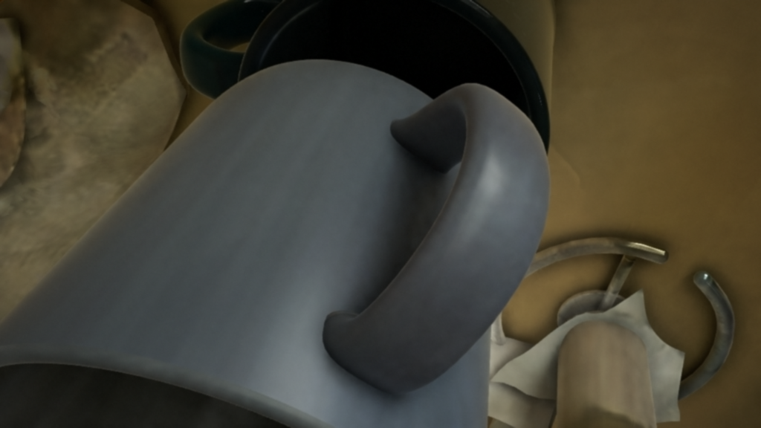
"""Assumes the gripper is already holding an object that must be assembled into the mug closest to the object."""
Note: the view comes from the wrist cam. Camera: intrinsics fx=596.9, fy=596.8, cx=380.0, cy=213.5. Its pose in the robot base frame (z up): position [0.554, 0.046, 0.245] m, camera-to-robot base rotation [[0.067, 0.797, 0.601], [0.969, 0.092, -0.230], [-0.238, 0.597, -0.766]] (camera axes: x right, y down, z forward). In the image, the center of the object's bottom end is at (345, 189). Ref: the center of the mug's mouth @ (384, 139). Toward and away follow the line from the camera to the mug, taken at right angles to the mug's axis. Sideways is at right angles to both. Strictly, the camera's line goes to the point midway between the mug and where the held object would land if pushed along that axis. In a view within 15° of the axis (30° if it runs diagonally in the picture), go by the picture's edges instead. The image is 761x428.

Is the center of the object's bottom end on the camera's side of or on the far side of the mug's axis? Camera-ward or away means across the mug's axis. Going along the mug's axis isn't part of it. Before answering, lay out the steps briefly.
Leading end at (345, 189), mug at (384, 139)
Gap along the axis ≈ 31.4 mm
Pushed straight in, it lands at (374, 131)
Its miss has a component of 2.7 px towards the camera
Scale that way ≈ 2.75 px/mm
Offset = 2.7 / 2.75 = 1.0 mm
=> Camera's side

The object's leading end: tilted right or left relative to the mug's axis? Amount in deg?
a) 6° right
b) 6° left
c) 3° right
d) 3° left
d

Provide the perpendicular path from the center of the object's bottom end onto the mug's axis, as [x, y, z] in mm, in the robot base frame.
[2.6, 3.0, 0.0]

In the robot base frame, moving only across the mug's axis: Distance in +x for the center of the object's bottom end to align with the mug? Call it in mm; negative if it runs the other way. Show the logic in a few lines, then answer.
Move right ≈ 3.8 mm, along [0.44, 0.90, 0.00]
Move away from the camera ≈ 1.0 mm, along [0.90, -0.44, 0.00]
x: 3.8 × 0.44 + 1.0 × 0.9 = 2.6 mm
=> 2.6

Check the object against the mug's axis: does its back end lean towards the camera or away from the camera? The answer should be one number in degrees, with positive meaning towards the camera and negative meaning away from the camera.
-5

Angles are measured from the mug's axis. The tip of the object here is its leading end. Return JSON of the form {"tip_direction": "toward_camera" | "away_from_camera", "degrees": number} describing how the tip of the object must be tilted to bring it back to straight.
{"tip_direction": "away_from_camera", "degrees": 5}

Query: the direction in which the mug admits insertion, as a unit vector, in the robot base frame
[0.00, 0.00, -1.00]

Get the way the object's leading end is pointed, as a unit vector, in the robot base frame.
[-0.09, 0.00, -1.00]
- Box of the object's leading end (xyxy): [208, 57, 492, 285]
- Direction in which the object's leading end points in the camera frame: [0.23, -0.67, 0.71]
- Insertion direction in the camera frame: [0.24, -0.60, 0.77]
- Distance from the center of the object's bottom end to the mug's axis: 4.0 mm
